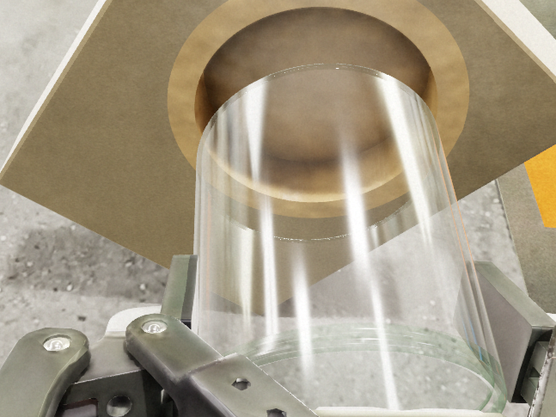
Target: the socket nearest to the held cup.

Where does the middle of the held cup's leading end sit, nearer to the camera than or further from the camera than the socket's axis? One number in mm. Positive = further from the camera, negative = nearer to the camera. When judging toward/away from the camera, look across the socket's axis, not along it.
+8
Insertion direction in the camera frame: [0.11, -0.78, 0.62]
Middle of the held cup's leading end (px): x=315, y=164
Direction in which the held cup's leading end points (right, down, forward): [0.02, -0.78, 0.62]
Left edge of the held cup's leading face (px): x=197, y=171

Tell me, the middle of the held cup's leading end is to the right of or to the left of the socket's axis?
Right

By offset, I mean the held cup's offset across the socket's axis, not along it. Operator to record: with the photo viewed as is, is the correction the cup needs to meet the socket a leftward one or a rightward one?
Leftward
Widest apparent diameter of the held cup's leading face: 242 px
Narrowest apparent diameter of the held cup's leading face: 177 px

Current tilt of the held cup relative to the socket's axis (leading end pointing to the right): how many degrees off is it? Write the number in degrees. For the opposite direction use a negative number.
-5
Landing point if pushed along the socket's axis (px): x=315, y=137
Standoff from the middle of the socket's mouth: 14 mm
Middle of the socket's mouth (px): x=312, y=120
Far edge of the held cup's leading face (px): x=313, y=239
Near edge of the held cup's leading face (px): x=318, y=61
